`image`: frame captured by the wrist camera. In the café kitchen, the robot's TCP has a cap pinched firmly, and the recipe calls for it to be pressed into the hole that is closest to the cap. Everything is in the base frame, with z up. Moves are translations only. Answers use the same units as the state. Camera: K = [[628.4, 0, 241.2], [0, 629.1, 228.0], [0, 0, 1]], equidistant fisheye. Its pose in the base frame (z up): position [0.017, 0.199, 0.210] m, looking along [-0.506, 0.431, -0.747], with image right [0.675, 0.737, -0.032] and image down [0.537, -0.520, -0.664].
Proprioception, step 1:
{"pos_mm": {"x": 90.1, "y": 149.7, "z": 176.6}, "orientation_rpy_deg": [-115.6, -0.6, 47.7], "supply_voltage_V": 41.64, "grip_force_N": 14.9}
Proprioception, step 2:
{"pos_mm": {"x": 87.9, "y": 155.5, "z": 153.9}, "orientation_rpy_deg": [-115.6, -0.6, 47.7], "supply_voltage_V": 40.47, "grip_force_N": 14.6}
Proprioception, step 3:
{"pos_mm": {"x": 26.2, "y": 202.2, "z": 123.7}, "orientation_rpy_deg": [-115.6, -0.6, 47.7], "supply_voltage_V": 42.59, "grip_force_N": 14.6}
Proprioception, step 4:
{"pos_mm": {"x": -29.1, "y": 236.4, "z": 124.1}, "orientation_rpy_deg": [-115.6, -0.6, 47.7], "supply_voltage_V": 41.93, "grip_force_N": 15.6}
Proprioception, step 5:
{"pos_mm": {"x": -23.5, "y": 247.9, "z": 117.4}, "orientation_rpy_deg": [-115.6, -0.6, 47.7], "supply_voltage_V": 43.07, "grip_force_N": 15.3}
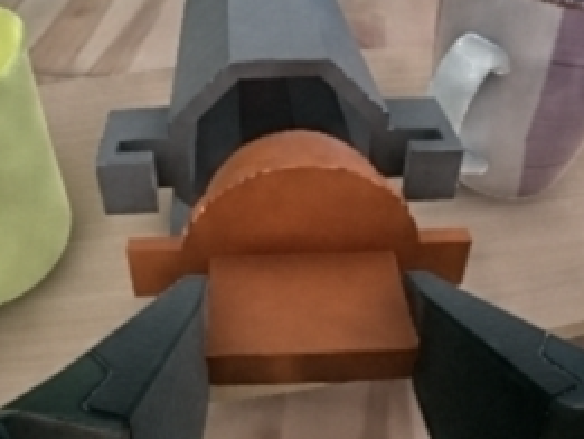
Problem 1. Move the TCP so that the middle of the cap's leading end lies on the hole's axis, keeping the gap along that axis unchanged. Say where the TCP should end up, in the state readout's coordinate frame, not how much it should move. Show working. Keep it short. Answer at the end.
Now at {"x": -23.5, "y": 247.9, "z": 117.4}
Move by {"x": -2.1, "y": -1.2, "z": 5.4}
x: -23.5 - 2.1 = -25.6
y: 247.9 - 1.2 = 246.7
z: 117.4 + 5.4 = 122.8
=> {"x": -25.6, "y": 246.7, "z": 122.8}

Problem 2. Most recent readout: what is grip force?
15.3 N
